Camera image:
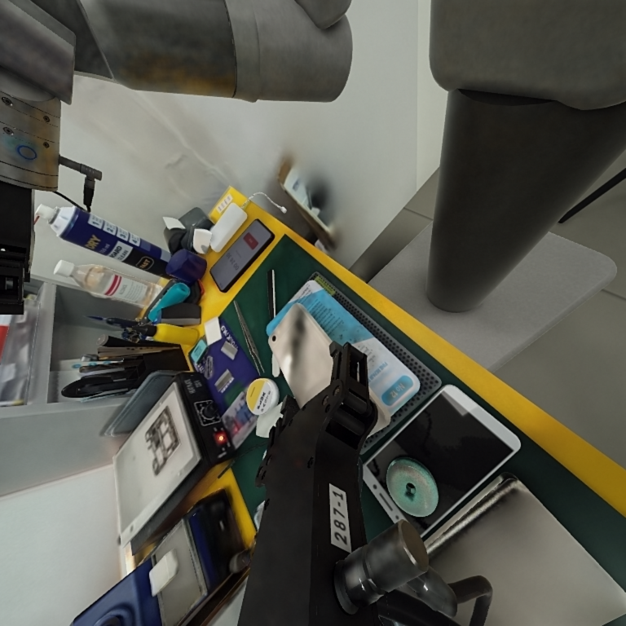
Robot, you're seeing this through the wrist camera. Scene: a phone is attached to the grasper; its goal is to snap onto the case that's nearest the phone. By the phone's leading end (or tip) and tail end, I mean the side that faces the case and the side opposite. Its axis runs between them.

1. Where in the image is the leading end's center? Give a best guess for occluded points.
[315, 368]
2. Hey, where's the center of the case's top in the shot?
[326, 351]
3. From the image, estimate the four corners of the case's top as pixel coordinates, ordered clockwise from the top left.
[311, 276], [426, 385], [348, 455], [263, 329]
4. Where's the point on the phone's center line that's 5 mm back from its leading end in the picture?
[312, 368]
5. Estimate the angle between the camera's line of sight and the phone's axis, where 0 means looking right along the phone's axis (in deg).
39°
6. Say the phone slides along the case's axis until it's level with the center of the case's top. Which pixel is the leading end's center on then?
[329, 369]
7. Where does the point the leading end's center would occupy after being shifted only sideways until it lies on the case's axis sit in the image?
[313, 347]
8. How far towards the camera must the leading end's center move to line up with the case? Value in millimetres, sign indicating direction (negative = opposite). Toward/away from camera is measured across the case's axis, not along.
-6.8
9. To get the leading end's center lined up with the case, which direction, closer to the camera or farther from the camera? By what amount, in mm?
farther, 6.8 mm
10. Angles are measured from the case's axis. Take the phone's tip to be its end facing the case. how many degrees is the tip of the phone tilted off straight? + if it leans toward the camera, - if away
+14°
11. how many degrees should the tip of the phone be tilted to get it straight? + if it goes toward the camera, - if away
-14°
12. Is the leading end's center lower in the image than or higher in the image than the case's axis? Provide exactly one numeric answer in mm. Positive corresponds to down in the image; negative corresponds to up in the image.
20.3
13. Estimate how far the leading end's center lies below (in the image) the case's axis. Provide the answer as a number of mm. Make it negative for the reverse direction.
20.3
